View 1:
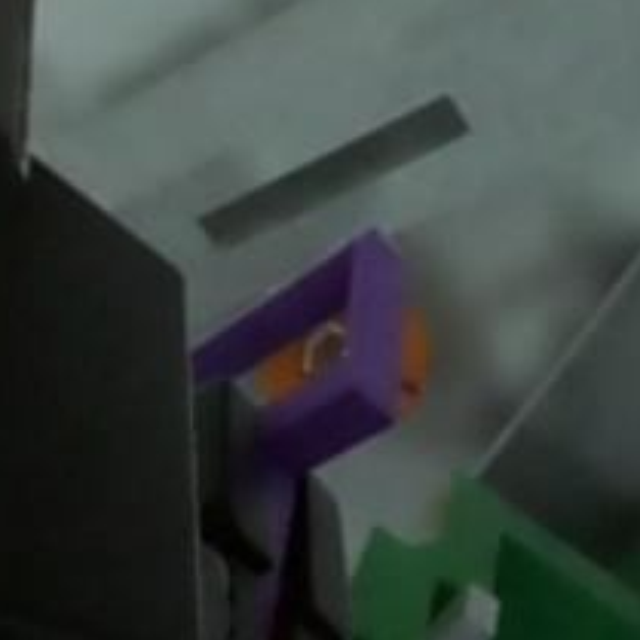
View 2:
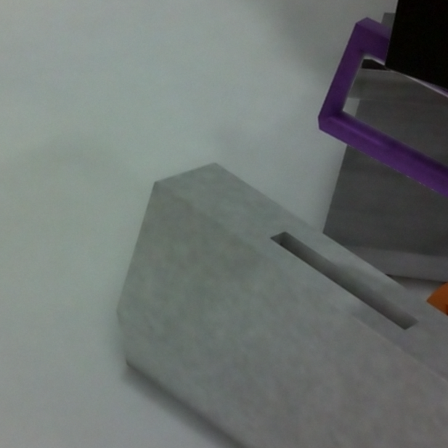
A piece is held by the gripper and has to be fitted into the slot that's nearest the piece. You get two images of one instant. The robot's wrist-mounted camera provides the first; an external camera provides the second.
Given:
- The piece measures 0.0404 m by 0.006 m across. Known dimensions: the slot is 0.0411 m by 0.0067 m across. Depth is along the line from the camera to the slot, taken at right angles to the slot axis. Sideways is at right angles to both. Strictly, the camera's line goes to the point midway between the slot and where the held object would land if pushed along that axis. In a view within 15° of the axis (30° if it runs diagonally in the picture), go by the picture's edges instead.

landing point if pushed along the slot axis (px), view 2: [345, 293]
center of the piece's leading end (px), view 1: [255, 320]
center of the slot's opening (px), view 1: [329, 177]
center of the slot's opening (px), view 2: [342, 278]
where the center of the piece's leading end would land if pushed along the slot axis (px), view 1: [284, 163]
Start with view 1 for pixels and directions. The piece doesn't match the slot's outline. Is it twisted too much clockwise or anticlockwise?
anticlockwise
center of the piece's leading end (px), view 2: [396, 166]
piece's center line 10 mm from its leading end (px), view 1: [242, 379]
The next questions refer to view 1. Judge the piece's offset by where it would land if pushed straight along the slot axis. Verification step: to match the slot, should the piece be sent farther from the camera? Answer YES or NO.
YES
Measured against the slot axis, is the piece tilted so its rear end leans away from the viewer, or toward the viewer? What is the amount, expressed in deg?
1 degree away
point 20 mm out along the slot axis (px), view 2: [370, 209]
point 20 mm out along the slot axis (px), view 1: [319, 260]
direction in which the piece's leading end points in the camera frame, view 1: [0.20, -0.56, 0.80]
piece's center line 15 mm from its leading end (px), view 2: [422, 108]
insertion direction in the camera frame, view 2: [-0.22, 0.82, 0.52]
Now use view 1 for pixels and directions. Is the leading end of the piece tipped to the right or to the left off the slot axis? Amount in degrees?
1 degree right
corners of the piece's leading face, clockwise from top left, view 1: [126, 383], [372, 216], [403, 246], [155, 407]
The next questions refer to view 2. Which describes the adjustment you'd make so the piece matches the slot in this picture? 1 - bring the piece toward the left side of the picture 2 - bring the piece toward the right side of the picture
1
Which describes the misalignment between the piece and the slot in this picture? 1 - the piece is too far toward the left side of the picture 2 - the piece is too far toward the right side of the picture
2
